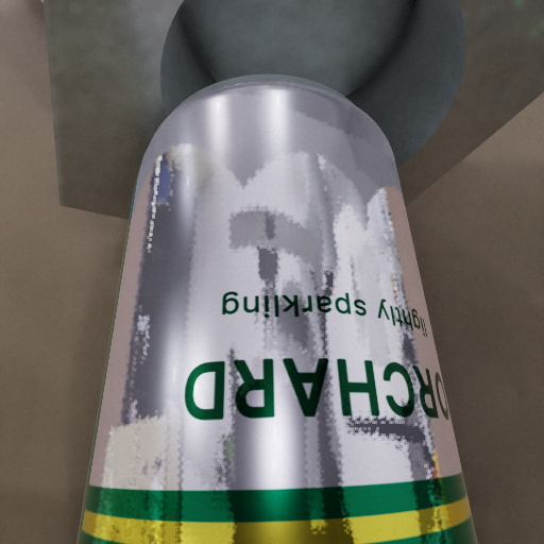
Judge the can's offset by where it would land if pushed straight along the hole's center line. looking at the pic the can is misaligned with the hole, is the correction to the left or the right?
to the right

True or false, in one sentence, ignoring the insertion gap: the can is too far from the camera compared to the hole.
True, it is too far from the camera.

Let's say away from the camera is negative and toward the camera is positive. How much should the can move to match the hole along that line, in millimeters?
+11.8 mm

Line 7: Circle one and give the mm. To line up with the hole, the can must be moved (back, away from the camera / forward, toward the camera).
Forward, toward the camera, 11.8 mm

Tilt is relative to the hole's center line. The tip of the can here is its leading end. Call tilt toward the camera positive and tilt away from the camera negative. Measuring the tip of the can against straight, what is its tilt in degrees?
+3.1°

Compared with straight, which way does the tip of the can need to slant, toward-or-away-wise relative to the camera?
Away from the camera
